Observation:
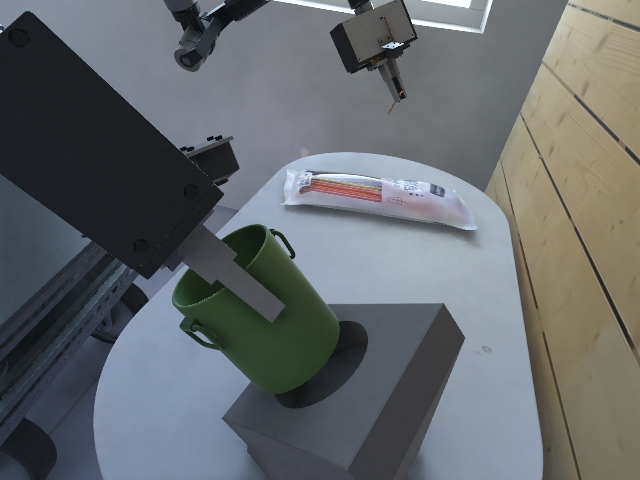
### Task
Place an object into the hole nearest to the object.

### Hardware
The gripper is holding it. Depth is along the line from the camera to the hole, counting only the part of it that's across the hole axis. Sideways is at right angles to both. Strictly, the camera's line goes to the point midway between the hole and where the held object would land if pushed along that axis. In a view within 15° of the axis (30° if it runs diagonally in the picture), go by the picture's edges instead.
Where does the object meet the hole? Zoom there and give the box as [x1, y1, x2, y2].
[230, 290, 420, 480]
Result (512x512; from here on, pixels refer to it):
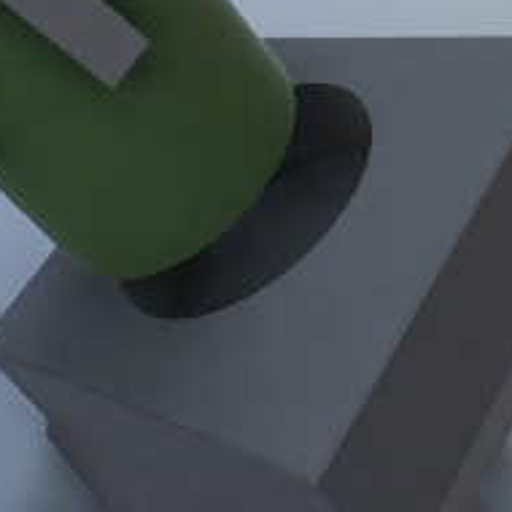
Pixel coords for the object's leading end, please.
(177, 158)
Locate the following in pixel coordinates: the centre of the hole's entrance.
(241, 191)
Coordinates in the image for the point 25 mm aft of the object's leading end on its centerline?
(124, 100)
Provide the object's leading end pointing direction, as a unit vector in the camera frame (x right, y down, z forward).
[0.53, 0.73, 0.43]
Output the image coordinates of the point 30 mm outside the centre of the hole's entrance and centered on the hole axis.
(176, 111)
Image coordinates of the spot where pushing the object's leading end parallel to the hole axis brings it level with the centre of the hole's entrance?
(193, 179)
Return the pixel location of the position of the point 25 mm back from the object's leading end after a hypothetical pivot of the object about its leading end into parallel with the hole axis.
(124, 94)
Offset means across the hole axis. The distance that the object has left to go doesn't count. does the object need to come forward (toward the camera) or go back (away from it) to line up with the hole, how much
forward, 21.4 mm
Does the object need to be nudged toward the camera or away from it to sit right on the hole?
Toward it
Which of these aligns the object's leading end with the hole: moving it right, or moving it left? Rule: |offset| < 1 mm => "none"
Right
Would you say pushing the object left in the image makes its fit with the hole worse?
Yes
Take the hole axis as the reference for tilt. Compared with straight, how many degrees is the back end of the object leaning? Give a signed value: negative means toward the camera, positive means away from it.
-6°
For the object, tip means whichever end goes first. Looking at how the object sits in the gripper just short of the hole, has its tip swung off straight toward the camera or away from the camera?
Its tip has swung 6° away from the camera.
